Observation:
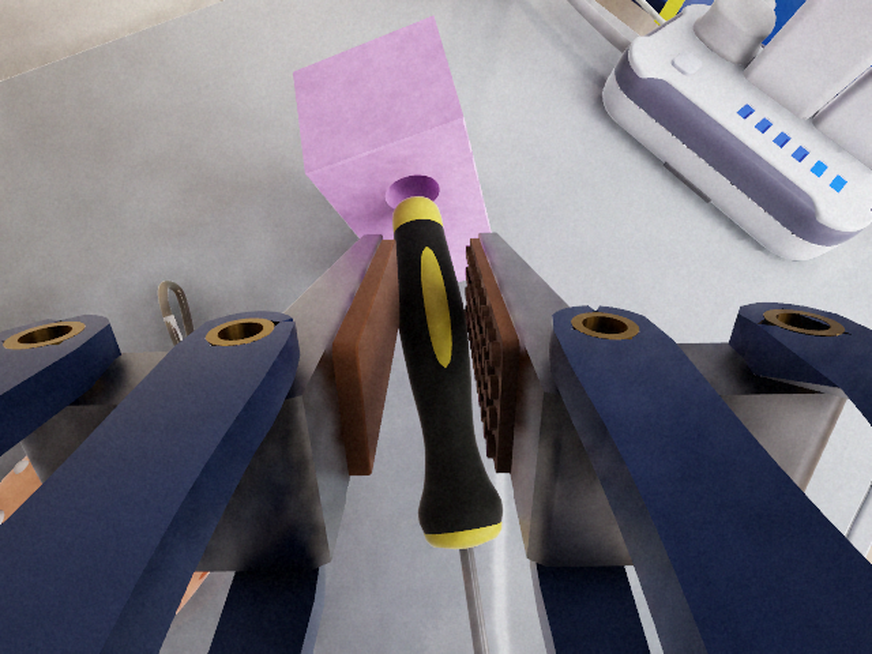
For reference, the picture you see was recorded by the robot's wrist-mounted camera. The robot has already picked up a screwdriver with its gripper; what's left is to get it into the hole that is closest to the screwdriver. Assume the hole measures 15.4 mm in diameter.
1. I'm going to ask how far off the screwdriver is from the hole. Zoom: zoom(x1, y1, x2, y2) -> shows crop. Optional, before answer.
zoom(300, 140, 570, 410)
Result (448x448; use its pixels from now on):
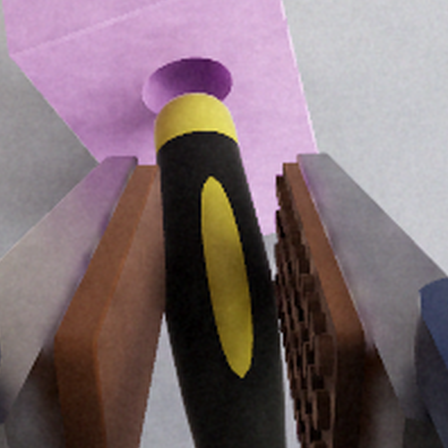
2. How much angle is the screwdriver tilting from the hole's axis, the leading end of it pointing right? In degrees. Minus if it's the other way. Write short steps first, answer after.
Leading end at (190, 108)
50 mm back along its center line: (234, 400)
If it were straight, that would be at (255, 397)
The difference has a component of 20.8 px left
At about 7.04 px/mm, that's 20.8 / 7.04 = 3.0 mm
Its tail end leans asin(3.0 / 50) = 3° that way, so its leading end points right
Answer: 3
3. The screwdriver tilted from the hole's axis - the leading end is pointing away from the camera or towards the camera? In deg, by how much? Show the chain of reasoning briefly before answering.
If it were straight, the screwdriver would be seen about 54° from end-on
It's seen about 53° from end-on
Its tail end leans 54 - 53 = 1° towards the camera, so its leading end points away from the camera
Answer: away, 1°
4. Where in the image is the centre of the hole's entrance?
(187, 89)
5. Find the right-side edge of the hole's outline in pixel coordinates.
(232, 79)
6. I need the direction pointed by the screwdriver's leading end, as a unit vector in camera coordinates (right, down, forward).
[-0.14, -0.93, 0.35]
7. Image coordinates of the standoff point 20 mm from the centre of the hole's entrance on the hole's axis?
(210, 192)
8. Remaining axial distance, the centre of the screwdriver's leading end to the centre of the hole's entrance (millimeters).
3.9 mm
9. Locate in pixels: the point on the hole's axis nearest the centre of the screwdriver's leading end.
(191, 108)
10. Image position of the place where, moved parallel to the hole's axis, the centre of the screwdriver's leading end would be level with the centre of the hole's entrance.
(186, 89)
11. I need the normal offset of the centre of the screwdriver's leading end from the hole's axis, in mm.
0.2 mm
